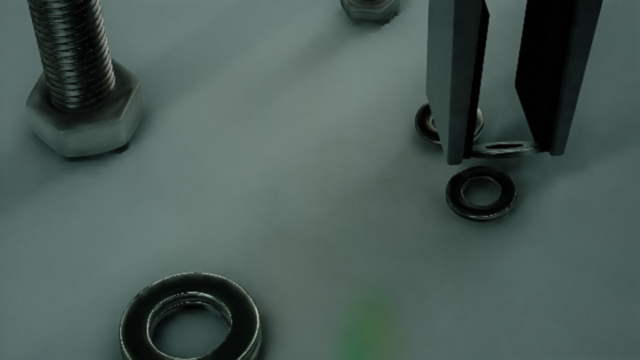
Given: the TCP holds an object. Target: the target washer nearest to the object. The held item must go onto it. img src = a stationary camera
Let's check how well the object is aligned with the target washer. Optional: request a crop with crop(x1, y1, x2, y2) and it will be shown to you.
crop(400, 50, 610, 260)
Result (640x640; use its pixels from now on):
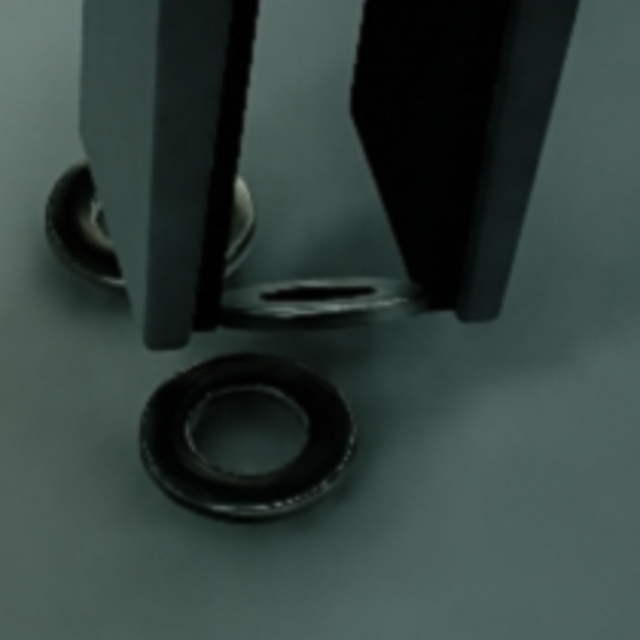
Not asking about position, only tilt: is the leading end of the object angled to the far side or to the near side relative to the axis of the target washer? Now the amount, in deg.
38° to the near side
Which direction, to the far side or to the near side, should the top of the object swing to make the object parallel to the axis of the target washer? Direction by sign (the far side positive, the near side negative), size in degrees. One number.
-38
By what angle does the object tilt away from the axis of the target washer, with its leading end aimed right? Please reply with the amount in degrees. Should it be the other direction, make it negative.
5
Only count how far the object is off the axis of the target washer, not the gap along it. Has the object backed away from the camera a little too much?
Yes
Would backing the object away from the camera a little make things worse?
Yes
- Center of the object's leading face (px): (318, 315)
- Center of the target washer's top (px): (248, 429)
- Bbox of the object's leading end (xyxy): [208, 299, 429, 331]
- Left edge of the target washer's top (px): (137, 426)
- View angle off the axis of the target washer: 43°
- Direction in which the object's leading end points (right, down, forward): [0.07, 0.99, 0.14]
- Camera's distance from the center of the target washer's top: 47.6 cm
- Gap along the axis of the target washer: 9.2 mm
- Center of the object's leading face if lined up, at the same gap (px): (249, 358)
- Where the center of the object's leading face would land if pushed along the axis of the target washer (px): (316, 385)
